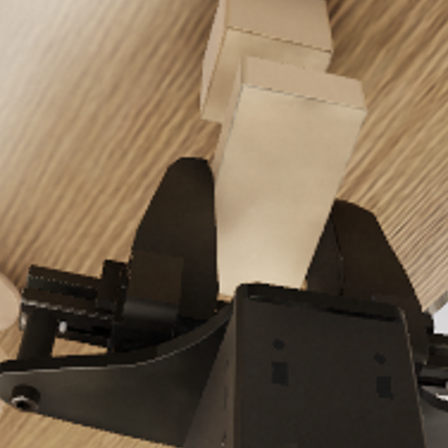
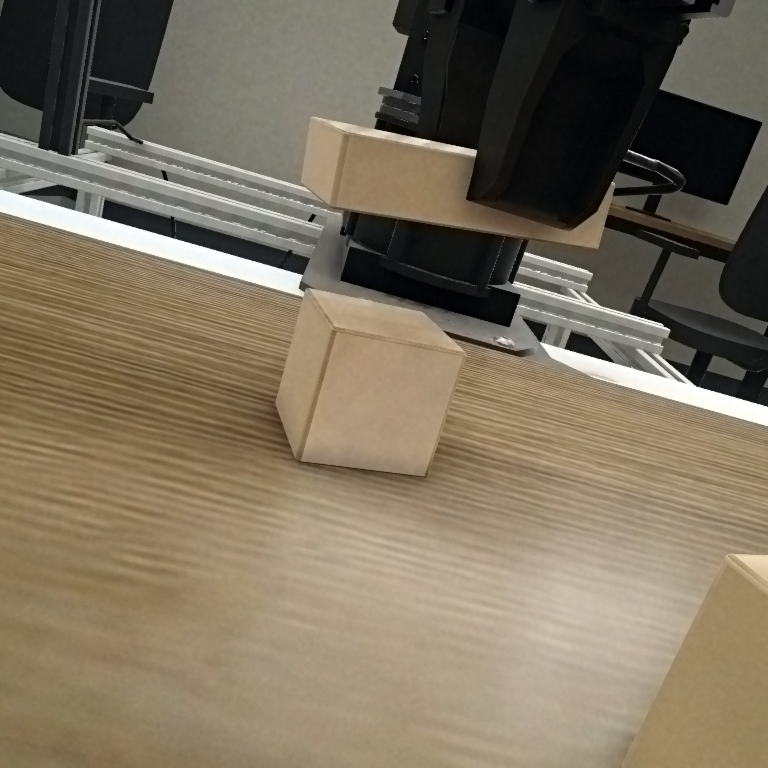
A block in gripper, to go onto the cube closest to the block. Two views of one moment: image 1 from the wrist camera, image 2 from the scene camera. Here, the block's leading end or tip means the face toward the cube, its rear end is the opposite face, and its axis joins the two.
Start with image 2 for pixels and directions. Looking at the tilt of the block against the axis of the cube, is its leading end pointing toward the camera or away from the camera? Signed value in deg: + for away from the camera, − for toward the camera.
2
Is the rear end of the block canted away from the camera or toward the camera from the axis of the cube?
Toward
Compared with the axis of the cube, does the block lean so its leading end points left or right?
Right
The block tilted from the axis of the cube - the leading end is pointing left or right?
Right
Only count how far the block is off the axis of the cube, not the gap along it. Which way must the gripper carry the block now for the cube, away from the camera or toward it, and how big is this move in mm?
Toward the camera, 6.4 mm.
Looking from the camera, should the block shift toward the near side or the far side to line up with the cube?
Near side
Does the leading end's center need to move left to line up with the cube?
Yes
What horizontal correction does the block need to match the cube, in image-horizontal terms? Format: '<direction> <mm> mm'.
left 7.3 mm
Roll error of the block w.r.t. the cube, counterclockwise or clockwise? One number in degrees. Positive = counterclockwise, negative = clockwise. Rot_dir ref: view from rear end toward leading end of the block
1
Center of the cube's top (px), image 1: (265, 86)
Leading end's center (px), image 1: (268, 173)
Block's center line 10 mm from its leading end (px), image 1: (270, 197)
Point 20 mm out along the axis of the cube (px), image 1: (266, 131)
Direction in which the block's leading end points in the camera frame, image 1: [0.01, -0.54, 0.84]
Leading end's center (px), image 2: (449, 217)
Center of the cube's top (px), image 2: (383, 318)
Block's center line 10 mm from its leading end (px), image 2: (459, 170)
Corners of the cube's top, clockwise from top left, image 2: (303, 285), (424, 311), (470, 354), (331, 327)
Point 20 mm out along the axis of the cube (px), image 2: (409, 229)
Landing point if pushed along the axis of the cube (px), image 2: (416, 321)
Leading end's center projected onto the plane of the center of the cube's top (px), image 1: (267, 116)
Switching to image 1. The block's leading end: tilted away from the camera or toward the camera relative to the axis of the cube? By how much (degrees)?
5° away
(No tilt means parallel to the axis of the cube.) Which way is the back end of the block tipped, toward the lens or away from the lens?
Toward the lens
